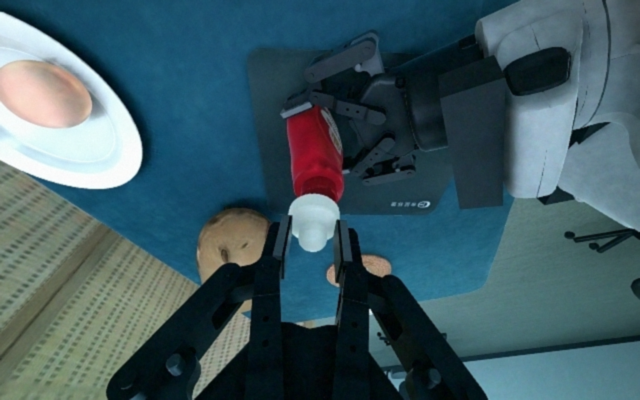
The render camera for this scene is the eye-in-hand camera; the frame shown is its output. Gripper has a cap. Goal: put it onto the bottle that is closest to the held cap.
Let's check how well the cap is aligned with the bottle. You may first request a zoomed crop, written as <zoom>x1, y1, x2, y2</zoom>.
<zoom>270, 170, 380, 280</zoom>
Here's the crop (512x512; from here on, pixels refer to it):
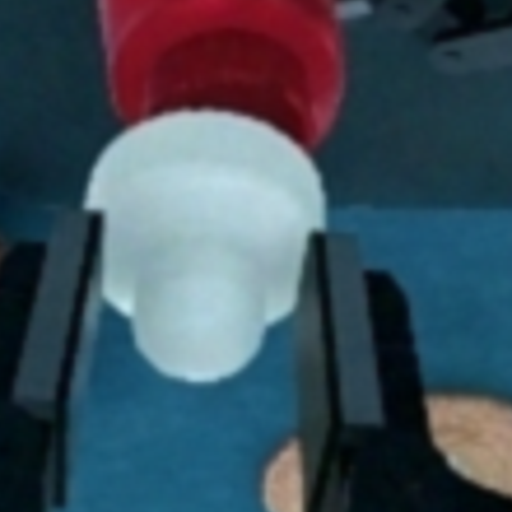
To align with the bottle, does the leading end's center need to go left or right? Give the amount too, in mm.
right, 4.5 mm
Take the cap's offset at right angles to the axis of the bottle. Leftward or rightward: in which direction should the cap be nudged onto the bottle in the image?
Rightward
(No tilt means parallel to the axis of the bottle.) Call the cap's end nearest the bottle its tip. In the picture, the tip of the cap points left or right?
right
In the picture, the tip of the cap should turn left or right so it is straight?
left
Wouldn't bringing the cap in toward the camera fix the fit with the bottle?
Yes
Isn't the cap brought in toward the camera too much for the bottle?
No
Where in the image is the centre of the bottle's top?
[230, 140]
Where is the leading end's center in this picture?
[206, 202]
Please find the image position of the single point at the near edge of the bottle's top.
[228, 71]
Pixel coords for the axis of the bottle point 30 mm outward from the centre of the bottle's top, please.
[238, 275]
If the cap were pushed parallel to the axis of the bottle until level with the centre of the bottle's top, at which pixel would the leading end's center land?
[204, 153]
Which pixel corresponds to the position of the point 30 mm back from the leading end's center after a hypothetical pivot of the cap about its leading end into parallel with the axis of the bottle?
[210, 352]
